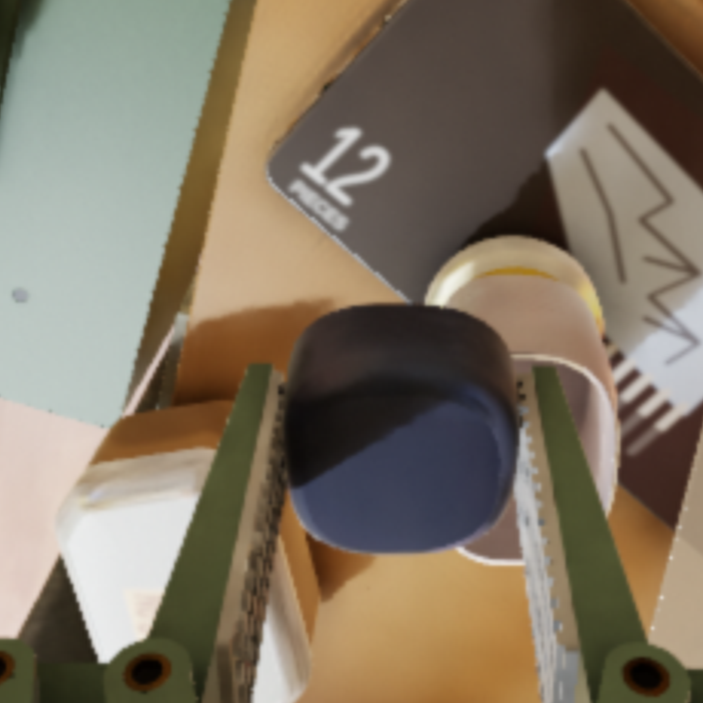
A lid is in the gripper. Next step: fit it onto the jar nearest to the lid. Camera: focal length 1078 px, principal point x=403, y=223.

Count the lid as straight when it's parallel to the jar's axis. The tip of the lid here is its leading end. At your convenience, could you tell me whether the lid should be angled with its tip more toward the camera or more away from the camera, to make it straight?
Away
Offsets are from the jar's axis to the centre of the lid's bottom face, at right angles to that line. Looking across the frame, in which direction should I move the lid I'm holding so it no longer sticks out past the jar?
To the right.
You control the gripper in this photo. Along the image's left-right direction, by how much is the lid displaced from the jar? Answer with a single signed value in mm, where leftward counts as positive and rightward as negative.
+25.7 mm
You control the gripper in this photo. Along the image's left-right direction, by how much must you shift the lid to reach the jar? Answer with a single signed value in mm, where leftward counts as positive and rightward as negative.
-25.7 mm
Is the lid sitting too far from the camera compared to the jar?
No
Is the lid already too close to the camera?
Yes
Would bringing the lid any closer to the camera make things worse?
Yes
